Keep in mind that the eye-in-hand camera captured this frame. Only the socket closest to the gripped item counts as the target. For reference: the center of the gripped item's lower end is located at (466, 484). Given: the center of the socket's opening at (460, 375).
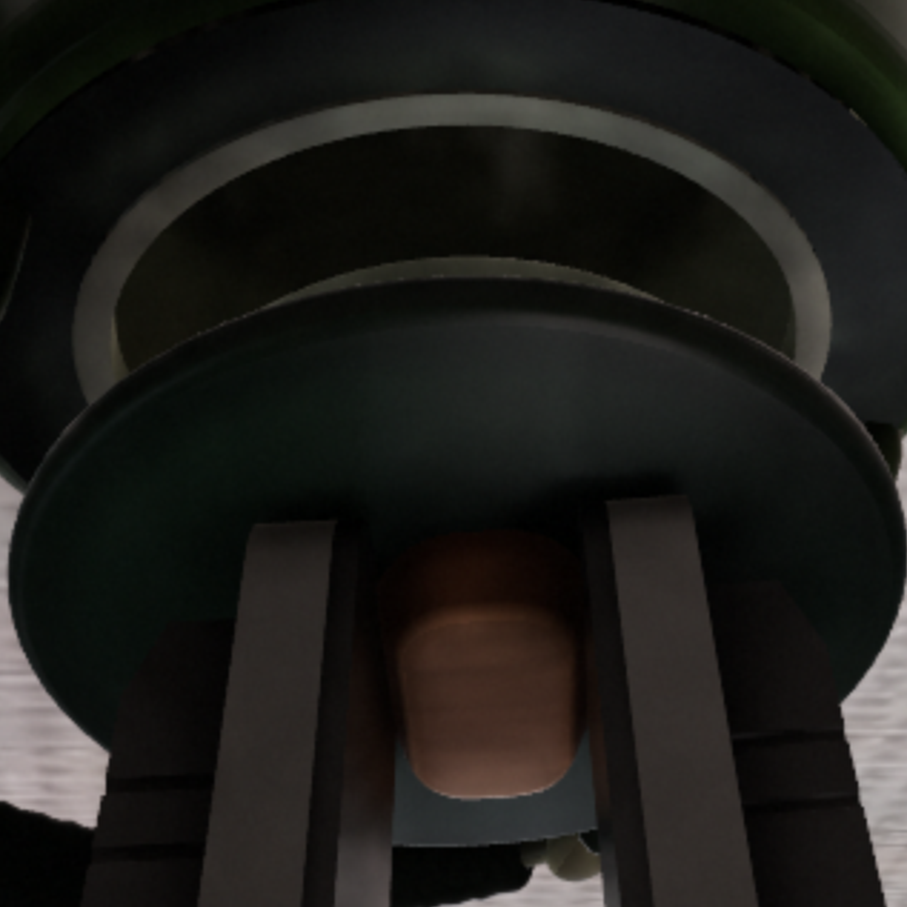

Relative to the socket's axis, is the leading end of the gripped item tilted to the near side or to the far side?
far side
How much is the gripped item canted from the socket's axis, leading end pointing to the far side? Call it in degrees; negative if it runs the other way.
7
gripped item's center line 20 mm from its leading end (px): (471, 713)
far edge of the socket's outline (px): (466, 554)
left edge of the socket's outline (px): (113, 388)
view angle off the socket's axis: 52°
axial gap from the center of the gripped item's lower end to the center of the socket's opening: 10.5 mm
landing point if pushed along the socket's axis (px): (463, 373)
